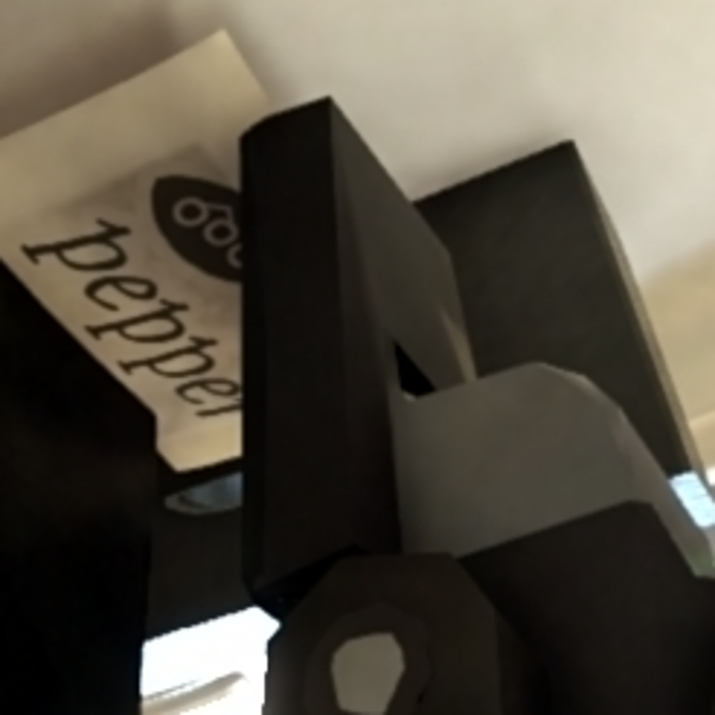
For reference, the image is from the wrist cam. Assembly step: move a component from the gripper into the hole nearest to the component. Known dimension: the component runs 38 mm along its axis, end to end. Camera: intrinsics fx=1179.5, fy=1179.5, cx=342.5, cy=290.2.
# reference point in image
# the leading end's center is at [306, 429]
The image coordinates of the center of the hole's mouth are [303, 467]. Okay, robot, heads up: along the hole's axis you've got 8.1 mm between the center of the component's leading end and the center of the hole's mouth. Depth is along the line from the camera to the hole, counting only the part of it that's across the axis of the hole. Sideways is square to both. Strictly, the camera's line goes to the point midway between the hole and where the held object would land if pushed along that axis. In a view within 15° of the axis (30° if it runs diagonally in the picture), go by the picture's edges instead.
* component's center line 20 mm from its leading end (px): [189, 283]
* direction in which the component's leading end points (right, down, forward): [0.44, 0.64, 0.63]
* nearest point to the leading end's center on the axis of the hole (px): [267, 450]
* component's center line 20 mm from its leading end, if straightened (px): [197, 371]
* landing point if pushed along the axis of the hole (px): [340, 448]
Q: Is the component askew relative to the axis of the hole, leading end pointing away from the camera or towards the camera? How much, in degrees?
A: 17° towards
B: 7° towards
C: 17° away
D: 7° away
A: A
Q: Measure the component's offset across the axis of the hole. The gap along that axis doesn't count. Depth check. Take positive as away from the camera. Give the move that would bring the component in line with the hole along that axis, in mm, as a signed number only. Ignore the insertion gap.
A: +3
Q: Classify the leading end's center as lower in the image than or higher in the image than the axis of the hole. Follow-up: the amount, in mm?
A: 3 mm higher
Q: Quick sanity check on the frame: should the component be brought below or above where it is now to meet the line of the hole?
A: Below
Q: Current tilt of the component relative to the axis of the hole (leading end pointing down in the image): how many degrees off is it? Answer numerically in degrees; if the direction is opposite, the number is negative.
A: 17
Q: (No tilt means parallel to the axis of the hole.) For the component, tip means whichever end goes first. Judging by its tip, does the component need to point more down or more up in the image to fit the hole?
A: up
